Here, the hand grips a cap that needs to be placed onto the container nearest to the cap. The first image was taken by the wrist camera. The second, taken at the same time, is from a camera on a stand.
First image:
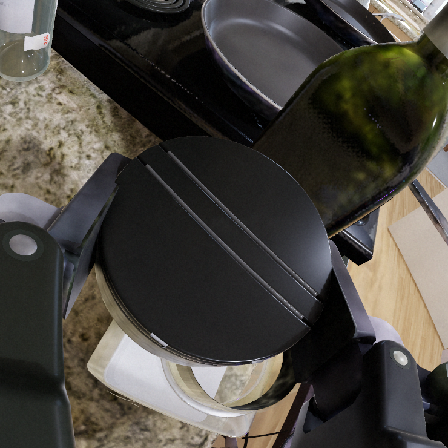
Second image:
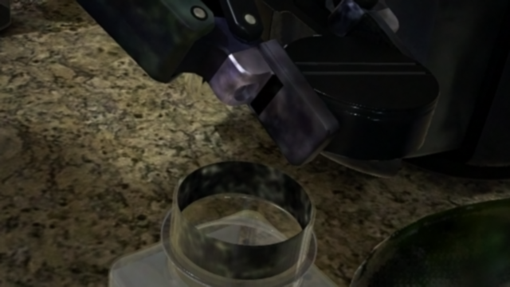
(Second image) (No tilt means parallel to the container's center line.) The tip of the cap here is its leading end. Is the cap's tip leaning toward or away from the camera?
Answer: It's leaning toward the camera.
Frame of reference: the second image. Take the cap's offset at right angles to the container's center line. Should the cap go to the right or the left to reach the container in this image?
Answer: The left
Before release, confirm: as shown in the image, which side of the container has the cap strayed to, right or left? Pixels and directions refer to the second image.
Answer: Right
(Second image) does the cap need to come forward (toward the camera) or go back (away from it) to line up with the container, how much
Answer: forward, 22 mm
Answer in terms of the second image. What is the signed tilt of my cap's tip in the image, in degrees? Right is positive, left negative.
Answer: -2°
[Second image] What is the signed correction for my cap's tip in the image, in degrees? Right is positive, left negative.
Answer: 2°
